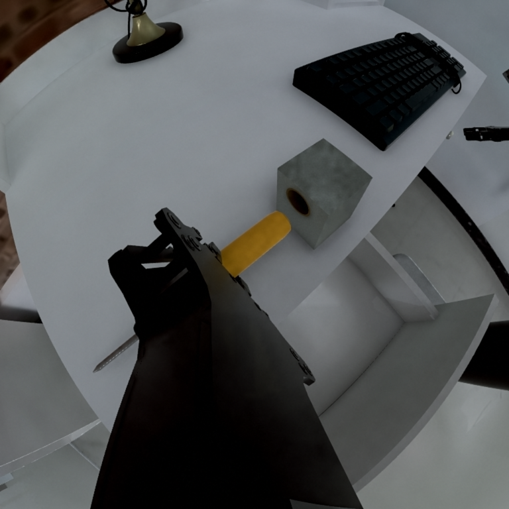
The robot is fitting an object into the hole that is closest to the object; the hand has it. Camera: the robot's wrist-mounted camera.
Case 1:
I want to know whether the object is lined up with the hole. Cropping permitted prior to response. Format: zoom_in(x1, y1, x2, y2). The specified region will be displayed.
zoom_in(180, 180, 330, 330)
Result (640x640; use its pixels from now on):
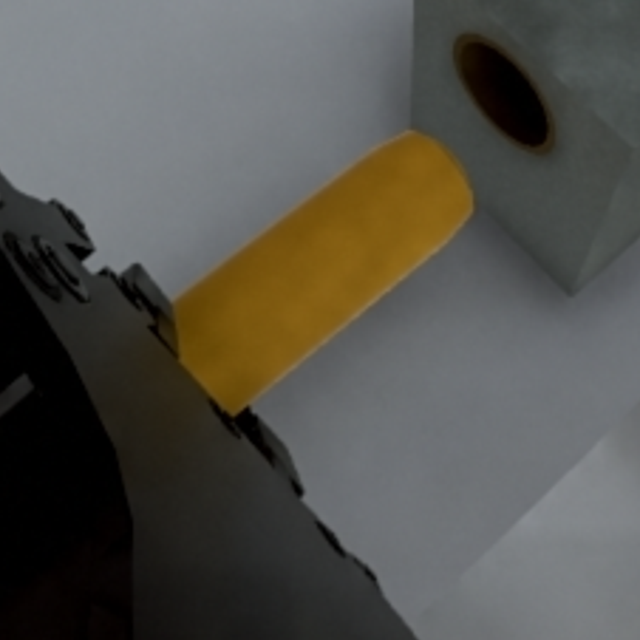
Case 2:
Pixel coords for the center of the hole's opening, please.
(503, 94)
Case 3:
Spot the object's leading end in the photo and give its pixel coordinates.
(447, 165)
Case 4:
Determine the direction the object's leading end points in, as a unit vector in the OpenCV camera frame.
[0.77, -0.61, 0.16]
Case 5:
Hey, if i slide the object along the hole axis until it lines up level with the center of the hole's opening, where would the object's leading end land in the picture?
(515, 112)
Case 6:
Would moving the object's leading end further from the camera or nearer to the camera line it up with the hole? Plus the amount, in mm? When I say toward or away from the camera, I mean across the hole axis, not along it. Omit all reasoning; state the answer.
nearer, 0.3 mm
